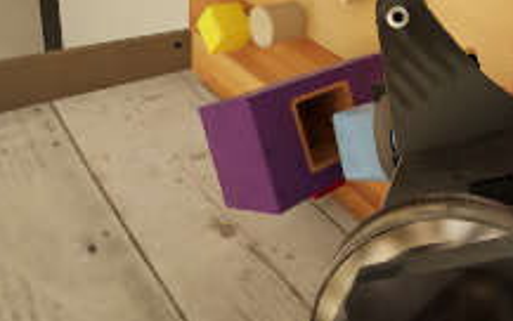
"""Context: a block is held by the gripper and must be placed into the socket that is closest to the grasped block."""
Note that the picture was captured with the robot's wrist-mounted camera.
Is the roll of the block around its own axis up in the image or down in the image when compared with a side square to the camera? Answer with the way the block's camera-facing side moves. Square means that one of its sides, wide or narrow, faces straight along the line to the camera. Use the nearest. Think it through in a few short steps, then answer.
Across its leading end, its midline runs from [352, 107] to [365, 171]
Square to the camera, that would run from [357, 106] to [361, 172]
So it's rolled about 12° down in the image
Answer: down

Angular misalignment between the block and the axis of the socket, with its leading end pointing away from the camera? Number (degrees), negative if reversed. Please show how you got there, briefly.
If it were straight, the block would be seen about 41° from end-on
It's seen about 45° from end-on
Its back end leans 45 - 41 = 4° farther from the camera, so its leading end points closer to the camera
Answer: -4
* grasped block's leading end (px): [359, 139]
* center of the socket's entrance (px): [329, 124]
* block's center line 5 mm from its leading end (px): [367, 138]
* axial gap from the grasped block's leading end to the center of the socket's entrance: 17.7 mm
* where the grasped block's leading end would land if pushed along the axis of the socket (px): [333, 140]
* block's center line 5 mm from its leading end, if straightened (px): [366, 138]
